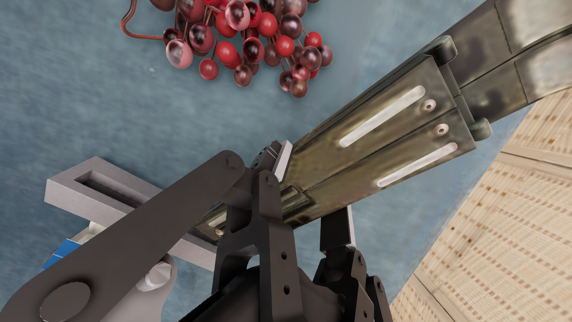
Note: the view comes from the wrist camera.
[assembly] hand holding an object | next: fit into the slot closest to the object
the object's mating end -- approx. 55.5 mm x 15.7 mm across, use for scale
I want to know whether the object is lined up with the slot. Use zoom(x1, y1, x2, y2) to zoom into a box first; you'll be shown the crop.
zoom(100, 0, 420, 320)
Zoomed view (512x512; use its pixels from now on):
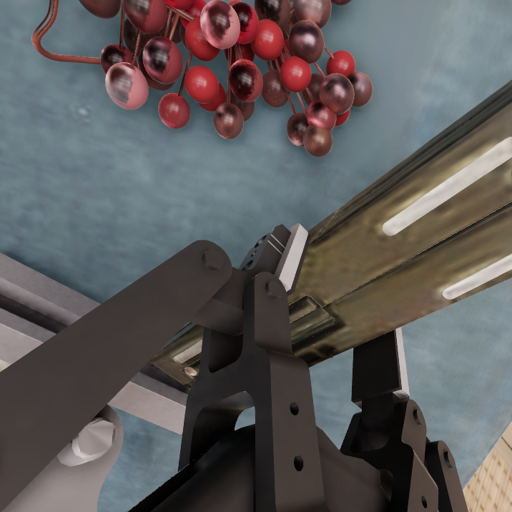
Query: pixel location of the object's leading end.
(189, 374)
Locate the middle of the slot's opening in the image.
(153, 365)
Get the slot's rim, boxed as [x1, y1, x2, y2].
[102, 335, 197, 394]
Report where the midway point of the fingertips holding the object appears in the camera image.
(335, 290)
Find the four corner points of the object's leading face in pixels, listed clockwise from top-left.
(160, 340), (226, 386), (218, 408), (146, 360)
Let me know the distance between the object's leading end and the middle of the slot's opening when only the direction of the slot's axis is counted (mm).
10
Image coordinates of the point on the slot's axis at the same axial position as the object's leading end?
(160, 356)
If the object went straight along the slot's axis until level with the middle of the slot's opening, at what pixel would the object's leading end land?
(183, 382)
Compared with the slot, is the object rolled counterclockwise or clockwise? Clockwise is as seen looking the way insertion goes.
clockwise
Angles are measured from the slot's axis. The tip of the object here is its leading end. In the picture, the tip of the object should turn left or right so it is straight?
right
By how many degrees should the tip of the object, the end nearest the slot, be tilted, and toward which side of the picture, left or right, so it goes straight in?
11.2° to the right
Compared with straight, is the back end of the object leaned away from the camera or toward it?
Toward the camera
